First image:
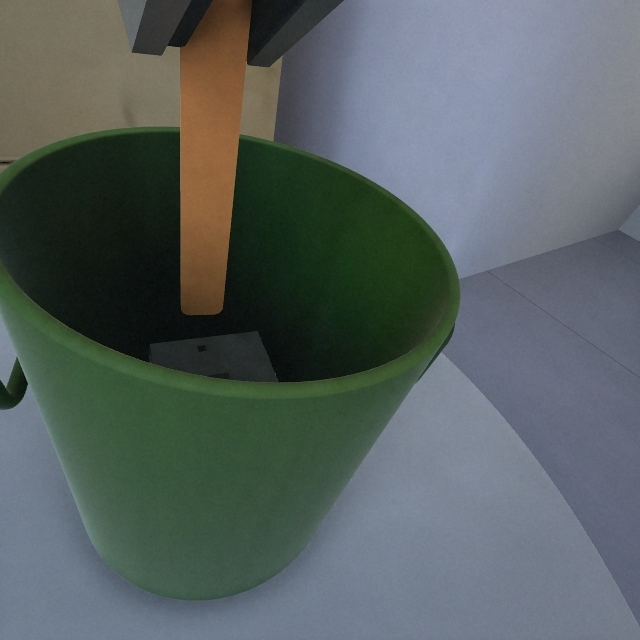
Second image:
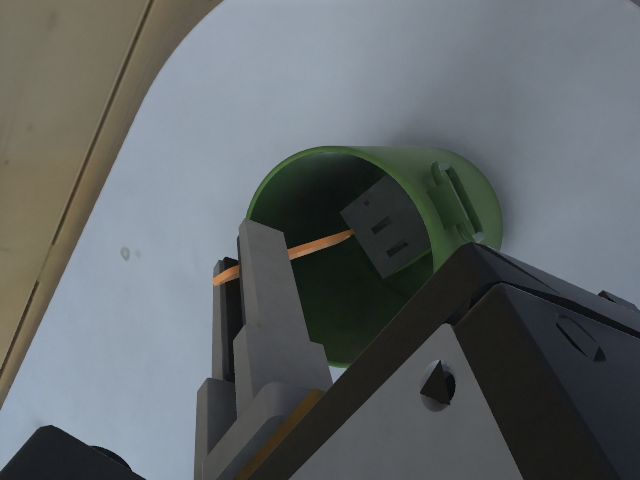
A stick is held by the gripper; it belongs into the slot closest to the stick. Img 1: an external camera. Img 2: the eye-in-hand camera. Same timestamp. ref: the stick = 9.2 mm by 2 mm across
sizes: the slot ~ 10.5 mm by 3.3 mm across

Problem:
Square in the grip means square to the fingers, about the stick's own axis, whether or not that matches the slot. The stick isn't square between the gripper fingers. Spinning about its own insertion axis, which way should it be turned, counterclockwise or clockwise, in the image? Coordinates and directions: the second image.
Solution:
counterclockwise
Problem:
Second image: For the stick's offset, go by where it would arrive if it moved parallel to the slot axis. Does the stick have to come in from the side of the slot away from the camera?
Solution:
Yes
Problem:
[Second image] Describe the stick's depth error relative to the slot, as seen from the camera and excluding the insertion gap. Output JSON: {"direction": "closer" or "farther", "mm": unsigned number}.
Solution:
{"direction": "farther", "mm": 3.7}
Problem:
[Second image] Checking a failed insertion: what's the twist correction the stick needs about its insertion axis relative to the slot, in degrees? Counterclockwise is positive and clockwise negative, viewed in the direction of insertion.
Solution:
7°
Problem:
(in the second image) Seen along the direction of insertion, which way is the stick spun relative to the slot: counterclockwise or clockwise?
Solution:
It's spun clockwise.
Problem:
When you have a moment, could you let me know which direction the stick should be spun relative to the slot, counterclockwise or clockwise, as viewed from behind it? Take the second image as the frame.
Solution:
Counterclockwise
